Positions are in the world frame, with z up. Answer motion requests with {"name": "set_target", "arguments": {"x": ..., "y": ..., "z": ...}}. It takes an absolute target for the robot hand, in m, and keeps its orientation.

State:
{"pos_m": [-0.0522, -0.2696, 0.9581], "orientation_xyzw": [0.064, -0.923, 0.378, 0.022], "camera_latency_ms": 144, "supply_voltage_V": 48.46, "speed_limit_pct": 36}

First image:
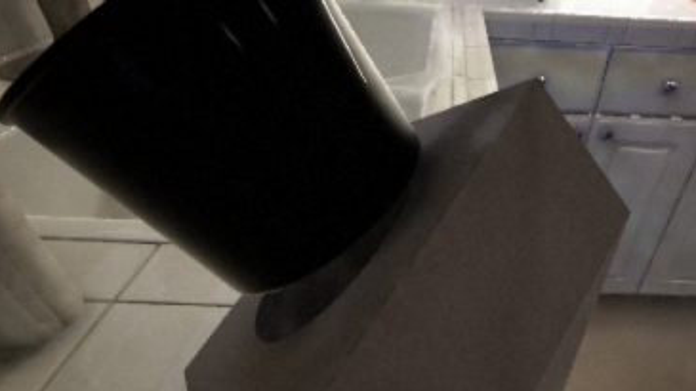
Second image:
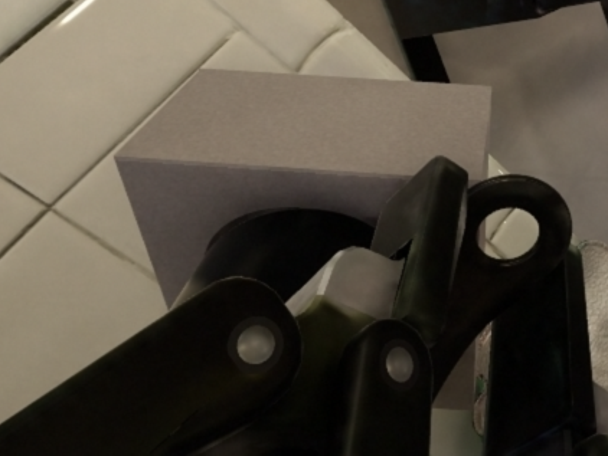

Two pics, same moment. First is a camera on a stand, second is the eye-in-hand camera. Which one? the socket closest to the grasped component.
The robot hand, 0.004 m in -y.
{"name": "set_target", "arguments": {"x": -0.0522, "y": -0.2736, "z": 0.9581}}
